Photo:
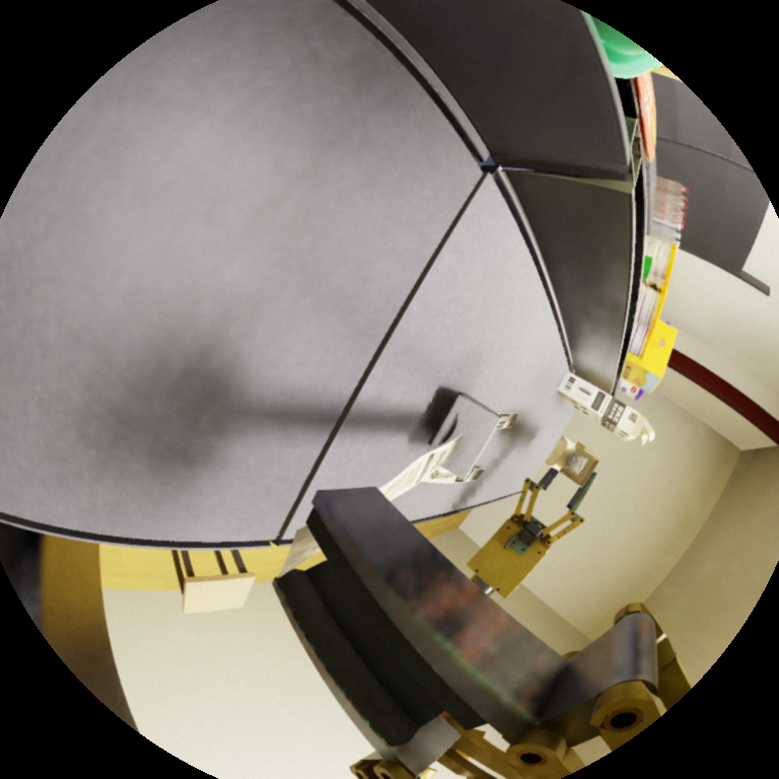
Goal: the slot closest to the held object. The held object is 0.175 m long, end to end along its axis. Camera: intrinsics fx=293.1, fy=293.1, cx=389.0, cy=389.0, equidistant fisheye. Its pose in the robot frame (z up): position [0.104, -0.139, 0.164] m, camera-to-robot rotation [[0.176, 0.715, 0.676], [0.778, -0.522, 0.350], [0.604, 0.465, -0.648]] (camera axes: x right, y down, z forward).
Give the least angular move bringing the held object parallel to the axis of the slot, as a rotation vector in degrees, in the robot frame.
[-4, 1, -6]
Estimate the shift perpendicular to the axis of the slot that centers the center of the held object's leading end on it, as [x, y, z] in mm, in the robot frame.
[-8.0, 3.0, -11.4]
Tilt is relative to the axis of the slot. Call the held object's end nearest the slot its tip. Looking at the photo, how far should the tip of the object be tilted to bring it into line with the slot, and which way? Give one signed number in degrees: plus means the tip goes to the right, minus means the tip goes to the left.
-6°
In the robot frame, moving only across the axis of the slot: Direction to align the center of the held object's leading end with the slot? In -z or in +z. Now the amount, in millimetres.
11.4 mm -z
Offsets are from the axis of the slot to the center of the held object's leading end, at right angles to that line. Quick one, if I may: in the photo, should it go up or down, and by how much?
Up, 12.7 mm
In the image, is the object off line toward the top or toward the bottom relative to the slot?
Toward the bottom
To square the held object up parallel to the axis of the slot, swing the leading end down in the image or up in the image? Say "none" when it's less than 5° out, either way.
none
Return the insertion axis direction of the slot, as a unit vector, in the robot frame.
[0.73, 0.59, -0.35]
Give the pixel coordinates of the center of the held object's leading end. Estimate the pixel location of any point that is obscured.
(456, 447)
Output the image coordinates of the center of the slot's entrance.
(450, 430)
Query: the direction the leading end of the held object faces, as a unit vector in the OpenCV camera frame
[0.47, -0.01, 0.88]
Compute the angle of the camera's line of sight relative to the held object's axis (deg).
19
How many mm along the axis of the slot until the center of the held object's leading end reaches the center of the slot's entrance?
Unclear when looking along the axis: probably 0 to 11 mm. A look from the side would settle it.
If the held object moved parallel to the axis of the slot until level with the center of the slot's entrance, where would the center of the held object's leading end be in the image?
(457, 446)
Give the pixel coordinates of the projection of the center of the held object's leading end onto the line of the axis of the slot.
(448, 431)
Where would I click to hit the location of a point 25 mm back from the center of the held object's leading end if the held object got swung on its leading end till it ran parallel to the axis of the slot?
(450, 452)
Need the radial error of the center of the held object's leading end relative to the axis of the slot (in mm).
14.2
